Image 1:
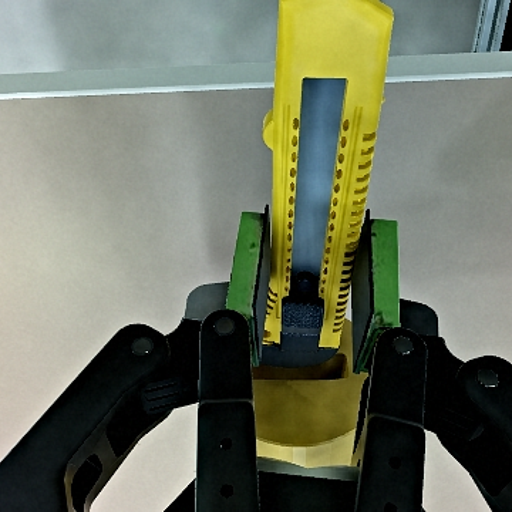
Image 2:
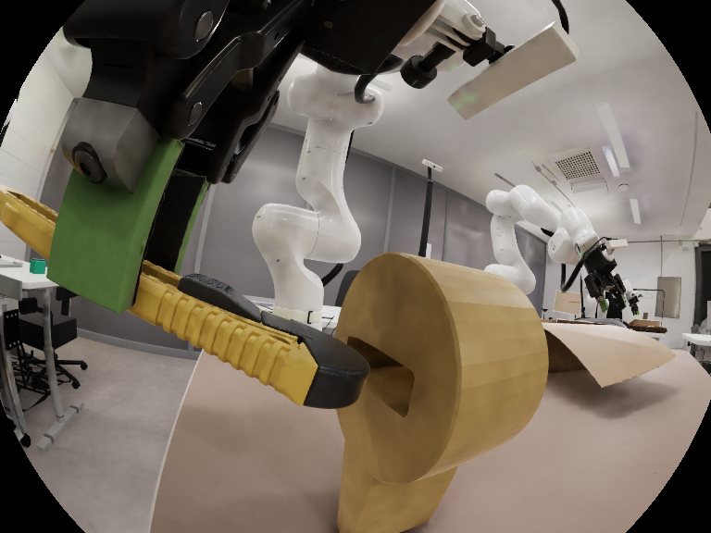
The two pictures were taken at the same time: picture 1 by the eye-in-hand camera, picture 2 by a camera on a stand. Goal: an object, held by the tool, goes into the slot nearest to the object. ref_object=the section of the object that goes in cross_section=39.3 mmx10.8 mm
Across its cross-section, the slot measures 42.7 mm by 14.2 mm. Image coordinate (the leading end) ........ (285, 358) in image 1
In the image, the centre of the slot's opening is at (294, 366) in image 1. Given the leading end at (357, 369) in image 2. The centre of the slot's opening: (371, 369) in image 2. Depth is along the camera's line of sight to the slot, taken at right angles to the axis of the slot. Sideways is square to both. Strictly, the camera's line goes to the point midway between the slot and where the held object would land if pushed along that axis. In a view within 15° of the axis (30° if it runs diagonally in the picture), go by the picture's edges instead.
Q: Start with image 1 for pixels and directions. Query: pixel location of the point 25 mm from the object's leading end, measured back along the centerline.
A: (286, 326)

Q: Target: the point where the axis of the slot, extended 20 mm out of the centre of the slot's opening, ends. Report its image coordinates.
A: (296, 332)

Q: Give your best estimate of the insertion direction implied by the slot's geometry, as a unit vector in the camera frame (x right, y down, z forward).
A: [0.02, 0.77, 0.63]

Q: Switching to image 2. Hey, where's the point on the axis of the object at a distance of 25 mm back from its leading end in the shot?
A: (272, 345)

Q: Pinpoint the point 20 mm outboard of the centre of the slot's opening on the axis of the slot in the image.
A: (307, 368)

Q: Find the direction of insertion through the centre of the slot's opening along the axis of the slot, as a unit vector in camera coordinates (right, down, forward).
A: [0.91, 0.15, 0.39]

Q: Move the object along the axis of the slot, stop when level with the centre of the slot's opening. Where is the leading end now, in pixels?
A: (378, 369)

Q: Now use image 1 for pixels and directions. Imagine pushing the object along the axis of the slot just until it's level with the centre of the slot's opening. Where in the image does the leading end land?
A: (285, 368)

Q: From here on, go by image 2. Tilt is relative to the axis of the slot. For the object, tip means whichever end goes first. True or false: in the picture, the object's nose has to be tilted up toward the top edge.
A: True

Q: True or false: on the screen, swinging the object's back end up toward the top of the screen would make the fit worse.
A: True

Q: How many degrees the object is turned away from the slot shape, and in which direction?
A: 4° clockwise

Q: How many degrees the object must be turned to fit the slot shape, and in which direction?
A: 4° counterclockwise

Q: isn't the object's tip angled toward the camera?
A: no

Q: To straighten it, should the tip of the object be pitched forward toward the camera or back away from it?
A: The tip should be pitched forward toward the camera.

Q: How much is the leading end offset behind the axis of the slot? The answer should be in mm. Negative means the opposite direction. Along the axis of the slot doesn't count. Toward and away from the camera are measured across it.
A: -4

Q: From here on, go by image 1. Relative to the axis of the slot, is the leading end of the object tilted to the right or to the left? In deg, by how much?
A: 0 degrees
